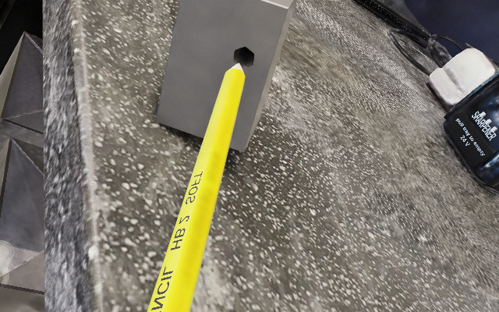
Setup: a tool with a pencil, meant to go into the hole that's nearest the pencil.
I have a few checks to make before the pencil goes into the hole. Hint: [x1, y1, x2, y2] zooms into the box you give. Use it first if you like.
[180, 10, 280, 110]
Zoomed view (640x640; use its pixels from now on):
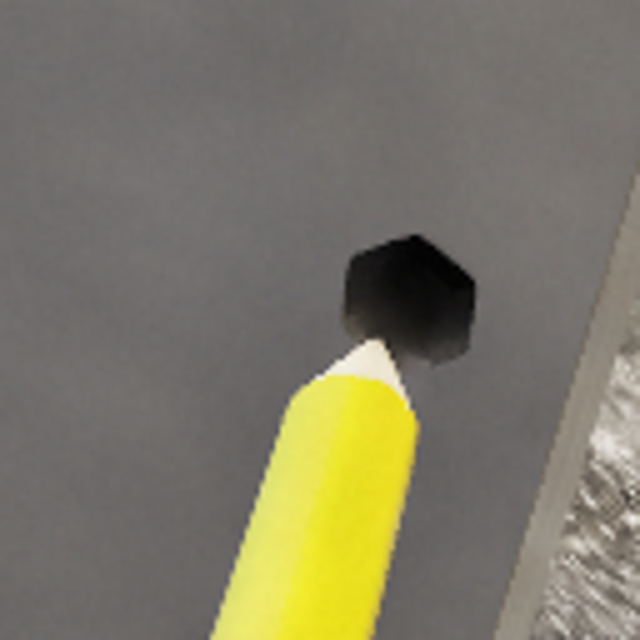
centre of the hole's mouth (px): [408, 305]
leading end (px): [378, 338]
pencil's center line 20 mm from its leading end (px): [338, 481]
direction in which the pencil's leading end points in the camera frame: [0.08, -0.51, 0.86]
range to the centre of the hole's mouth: 20.4 cm
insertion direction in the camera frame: [0.21, -0.47, 0.86]

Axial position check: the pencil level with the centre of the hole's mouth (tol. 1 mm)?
no
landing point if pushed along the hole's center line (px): [420, 279]
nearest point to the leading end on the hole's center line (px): [366, 365]

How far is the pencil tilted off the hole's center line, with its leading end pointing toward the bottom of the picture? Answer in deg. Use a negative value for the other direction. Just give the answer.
-2

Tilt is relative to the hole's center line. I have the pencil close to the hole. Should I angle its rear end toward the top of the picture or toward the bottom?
Top

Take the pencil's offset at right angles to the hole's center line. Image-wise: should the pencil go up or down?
Down

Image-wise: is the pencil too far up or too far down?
Too far up

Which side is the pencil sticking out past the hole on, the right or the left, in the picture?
right

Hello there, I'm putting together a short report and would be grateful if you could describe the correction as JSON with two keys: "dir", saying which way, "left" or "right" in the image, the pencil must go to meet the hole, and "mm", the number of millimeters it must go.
{"dir": "left", "mm": 1}
